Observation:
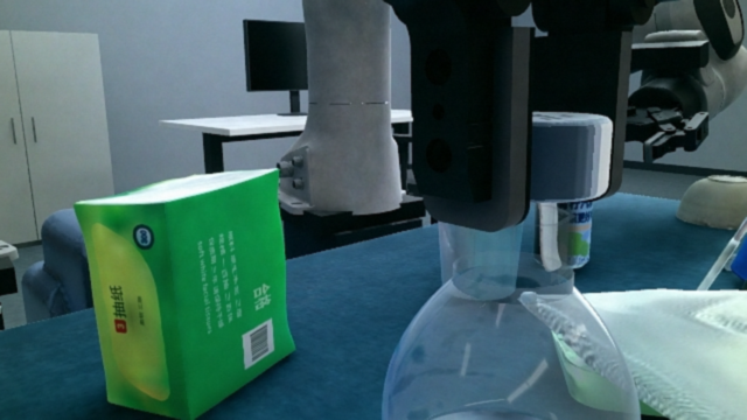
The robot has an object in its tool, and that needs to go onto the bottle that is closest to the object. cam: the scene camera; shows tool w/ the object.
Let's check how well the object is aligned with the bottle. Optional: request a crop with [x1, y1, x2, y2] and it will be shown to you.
[390, 30, 660, 300]
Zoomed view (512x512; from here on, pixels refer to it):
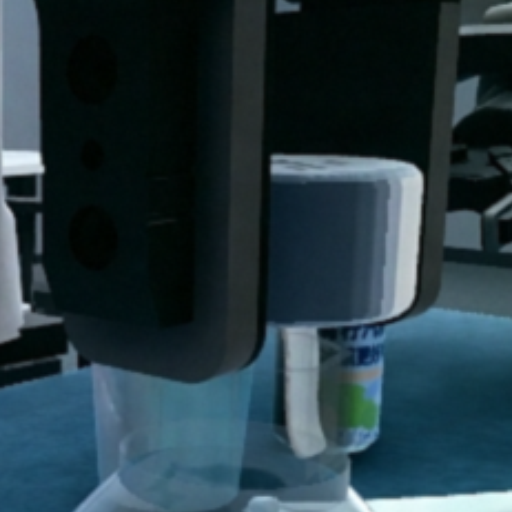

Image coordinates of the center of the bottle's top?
(236, 347)

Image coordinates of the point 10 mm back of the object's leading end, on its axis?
(275, 216)

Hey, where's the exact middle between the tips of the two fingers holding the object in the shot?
(260, 278)

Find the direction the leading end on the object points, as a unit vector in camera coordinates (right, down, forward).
[0.01, 0.98, 0.22]

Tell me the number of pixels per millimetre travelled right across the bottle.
9.0

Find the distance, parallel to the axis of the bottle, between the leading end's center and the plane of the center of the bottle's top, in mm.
4.6 mm

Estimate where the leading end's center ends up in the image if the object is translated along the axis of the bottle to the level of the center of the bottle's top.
(269, 342)

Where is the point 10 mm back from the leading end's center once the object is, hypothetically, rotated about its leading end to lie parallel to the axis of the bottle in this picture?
(275, 216)

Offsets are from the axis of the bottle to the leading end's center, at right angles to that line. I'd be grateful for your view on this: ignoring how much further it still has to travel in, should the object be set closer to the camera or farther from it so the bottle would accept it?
closer

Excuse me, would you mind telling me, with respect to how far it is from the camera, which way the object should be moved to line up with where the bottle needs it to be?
Nearer the camera

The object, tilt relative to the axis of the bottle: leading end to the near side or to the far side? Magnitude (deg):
0.4° to the far side

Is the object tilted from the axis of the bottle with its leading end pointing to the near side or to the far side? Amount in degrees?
0.4° to the far side

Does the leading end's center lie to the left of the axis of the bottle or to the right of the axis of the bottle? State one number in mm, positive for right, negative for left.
3.6
